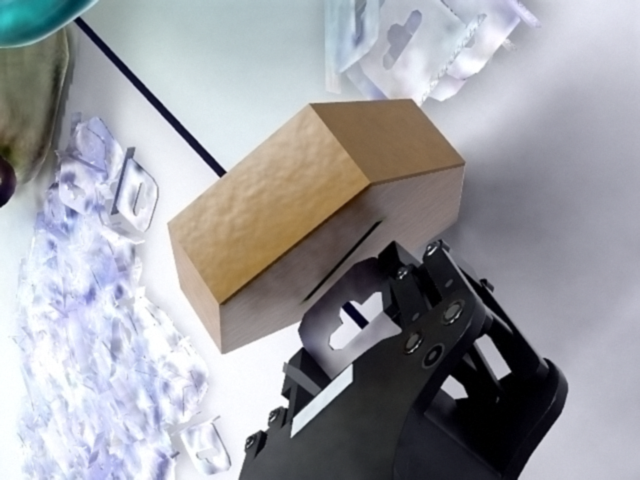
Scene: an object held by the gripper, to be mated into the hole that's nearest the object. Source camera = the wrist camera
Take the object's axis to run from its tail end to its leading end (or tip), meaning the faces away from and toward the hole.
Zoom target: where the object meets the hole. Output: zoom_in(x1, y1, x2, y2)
zoom_in(220, 170, 450, 400)
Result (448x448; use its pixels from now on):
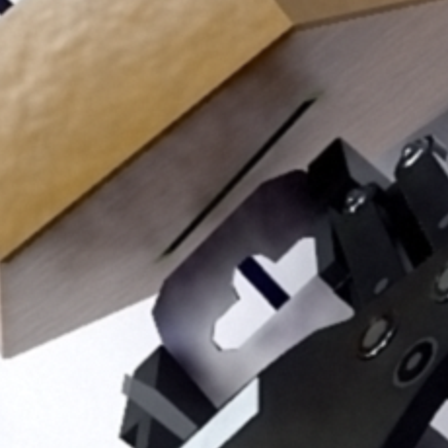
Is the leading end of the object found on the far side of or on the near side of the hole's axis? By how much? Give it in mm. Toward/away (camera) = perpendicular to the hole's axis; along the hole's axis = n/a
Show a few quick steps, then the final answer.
Leading end at (213, 231), hole at (233, 182)
Gap along the axis ≈ 2.9 mm
Pushed straight in, it lands at (204, 217)
Its miss has a component of 11.3 px to the far side
Scale that way ≈ 1.44 px/mm
Offset = 11.3 / 1.44 = 7.8 mm
Final answer: 7.8 mm to the far side
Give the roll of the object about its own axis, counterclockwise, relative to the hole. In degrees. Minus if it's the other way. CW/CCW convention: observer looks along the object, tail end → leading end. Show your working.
Across its leading end, its midline runs from (151, 293) to (279, 166)
Matched to the hole, that would run from (168, 284) to (264, 172)
So it's rolled about 20° clockwise
Final answer: -20
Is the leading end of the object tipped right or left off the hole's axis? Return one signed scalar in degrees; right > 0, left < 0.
-6
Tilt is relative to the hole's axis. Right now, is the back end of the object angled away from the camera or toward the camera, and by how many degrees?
Away from the camera, 3 degrees
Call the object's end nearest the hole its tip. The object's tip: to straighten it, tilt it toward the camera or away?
Away, by 3°.
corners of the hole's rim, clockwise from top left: (304, 101), (318, 97), (173, 251), (159, 257)
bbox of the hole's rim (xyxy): [159, 97, 318, 257]
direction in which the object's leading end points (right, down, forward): [-0.65, -0.72, 0.23]
